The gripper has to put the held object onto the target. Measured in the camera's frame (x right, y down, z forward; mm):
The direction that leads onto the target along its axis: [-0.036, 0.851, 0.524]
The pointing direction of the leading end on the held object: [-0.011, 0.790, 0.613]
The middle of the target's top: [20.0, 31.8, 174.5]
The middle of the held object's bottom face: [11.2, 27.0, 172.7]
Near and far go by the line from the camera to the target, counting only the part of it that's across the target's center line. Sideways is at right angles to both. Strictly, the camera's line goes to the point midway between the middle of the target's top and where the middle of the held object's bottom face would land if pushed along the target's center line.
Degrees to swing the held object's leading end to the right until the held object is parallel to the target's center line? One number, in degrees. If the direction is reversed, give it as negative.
-0.5
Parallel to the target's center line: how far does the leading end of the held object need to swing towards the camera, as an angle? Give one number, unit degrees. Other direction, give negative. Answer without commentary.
6.3
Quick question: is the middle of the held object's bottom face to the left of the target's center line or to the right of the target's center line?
Left
